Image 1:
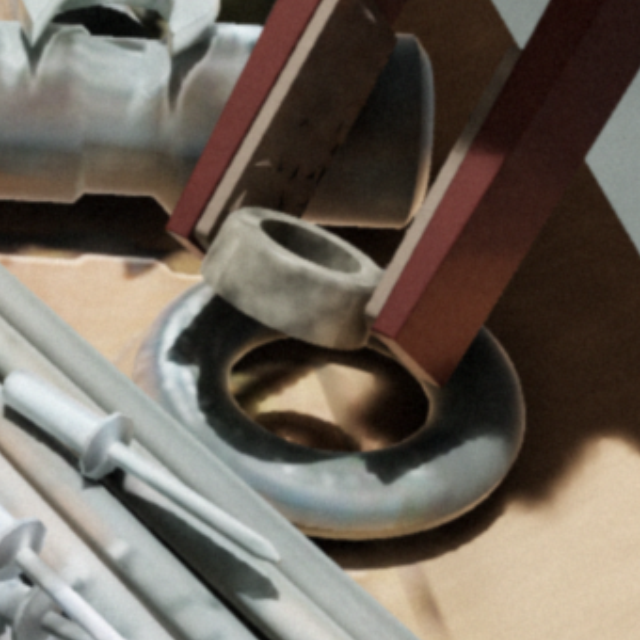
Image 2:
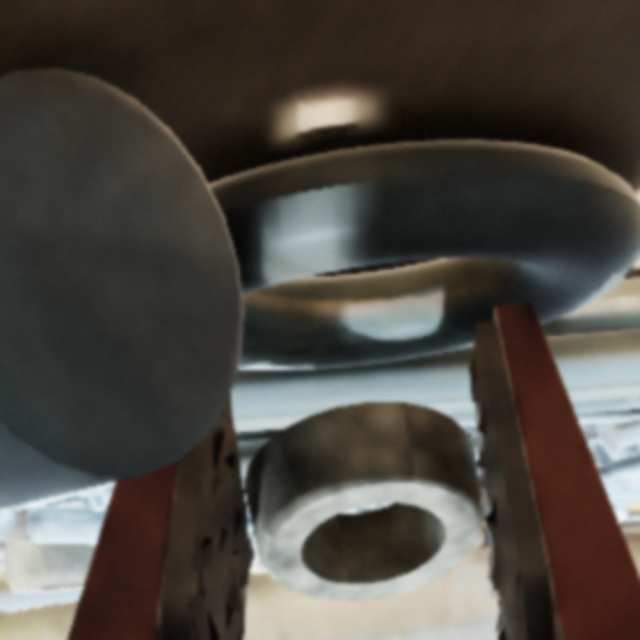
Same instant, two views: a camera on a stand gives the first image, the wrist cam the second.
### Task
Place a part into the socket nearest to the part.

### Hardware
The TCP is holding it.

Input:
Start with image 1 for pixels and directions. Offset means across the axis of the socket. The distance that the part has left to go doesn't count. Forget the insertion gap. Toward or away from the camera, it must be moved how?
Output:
Away from the camera

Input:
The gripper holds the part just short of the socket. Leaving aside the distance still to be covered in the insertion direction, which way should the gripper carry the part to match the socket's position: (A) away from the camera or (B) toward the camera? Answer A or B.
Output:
A

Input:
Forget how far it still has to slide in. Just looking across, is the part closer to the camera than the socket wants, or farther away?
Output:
closer

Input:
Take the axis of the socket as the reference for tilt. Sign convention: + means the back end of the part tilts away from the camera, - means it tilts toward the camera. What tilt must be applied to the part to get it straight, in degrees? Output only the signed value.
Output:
-22

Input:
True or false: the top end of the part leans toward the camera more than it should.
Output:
False

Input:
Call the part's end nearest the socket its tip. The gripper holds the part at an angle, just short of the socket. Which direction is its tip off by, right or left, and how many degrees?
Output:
Left, 15 degrees

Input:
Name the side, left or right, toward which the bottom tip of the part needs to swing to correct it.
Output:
right

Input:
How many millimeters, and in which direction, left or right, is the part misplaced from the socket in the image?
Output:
7.7 mm, left

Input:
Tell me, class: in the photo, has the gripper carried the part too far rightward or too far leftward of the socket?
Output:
It has carried it too far leftward.
